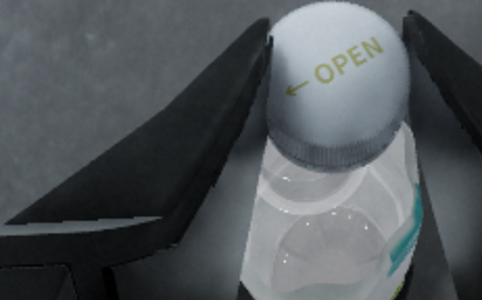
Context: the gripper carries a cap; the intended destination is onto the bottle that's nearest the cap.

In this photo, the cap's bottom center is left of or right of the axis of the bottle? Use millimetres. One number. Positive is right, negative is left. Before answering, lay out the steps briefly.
Bottom at [332, 98], bottle at [303, 124]
Gap along the axis ≈ 14.9 mm
Pushed straight on, it lands at [334, 125]
Its miss has a component of 30.3 px right
Scale that way ≈ 4.43 px/mm
Offset = 30.3 / 4.43 = 6.8 mm
=> 6.8

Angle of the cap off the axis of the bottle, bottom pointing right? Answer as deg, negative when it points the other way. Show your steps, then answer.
Bottom at [332, 98]
10 mm back along its center line: [332, 78]
If it were straight, that would be at [329, 77]
The difference has a component of 2.6 px right
At about 5.16 px/mm, that's 2.6 / 5.16 = 0.5 mm
Its top leans asin(0.5 / 10) = 3° that way, so its bottom points left
=> -3

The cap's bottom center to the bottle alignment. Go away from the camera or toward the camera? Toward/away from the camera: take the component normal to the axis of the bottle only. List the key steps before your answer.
Bottom at [332, 98], bottle at [303, 124]
Gap along the axis ≈ 14.9 mm
Pushed straight on, it lands at [334, 125]
Its miss has a component of 6.6 px toward the camera
Scale that way ≈ 4.34 px/mm
Offset = 6.6 / 4.34 = 1.5 mm
=> Away
